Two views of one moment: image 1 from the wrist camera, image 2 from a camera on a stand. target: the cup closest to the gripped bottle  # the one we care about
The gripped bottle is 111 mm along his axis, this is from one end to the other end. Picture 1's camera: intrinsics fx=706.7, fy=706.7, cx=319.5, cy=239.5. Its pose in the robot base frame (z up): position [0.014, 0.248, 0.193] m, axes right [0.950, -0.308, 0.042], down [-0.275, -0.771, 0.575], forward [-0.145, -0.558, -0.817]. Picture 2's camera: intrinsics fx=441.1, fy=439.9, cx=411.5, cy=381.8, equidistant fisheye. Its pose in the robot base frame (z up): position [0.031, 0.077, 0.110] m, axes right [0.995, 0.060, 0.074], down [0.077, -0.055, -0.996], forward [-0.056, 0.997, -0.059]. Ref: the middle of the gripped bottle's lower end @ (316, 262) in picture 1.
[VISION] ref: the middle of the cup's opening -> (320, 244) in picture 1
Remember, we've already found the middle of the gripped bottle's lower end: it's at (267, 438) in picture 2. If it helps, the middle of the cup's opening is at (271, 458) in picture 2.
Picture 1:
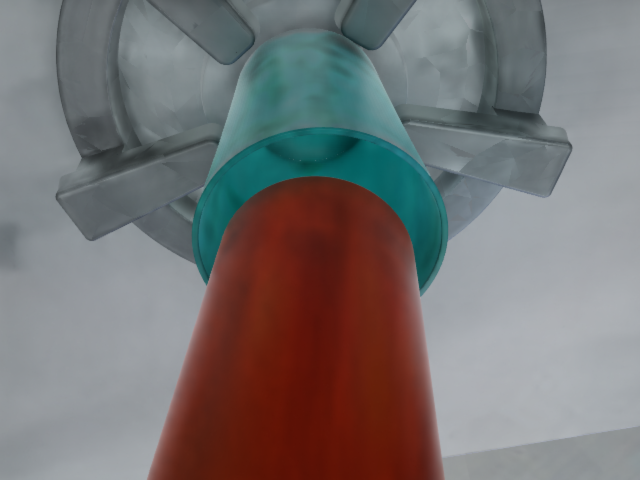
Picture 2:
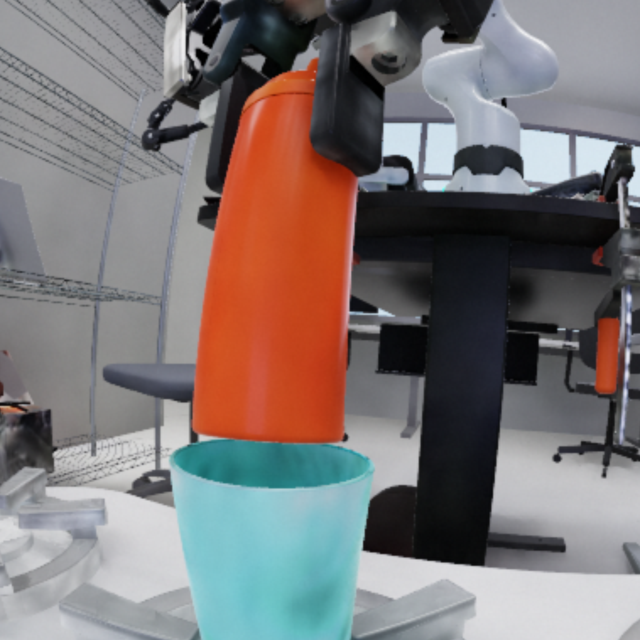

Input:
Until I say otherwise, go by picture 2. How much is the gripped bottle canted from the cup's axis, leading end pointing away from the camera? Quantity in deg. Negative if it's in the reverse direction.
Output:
-9

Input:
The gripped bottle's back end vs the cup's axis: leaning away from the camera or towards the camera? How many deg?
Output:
9 deg away

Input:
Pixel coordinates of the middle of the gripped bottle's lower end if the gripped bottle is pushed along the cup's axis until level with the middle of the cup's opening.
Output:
(267, 458)

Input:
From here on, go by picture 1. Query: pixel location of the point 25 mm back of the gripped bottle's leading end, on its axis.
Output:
(310, 342)

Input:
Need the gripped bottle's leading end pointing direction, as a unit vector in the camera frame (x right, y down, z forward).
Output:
[0.04, -0.46, 0.89]

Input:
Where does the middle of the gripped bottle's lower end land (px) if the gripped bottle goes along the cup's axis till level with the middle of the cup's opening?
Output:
(315, 247)

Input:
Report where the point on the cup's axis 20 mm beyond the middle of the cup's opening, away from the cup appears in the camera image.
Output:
(325, 314)

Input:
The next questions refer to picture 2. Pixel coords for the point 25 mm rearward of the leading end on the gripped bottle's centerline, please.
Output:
(275, 332)

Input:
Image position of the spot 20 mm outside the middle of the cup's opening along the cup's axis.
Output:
(274, 373)
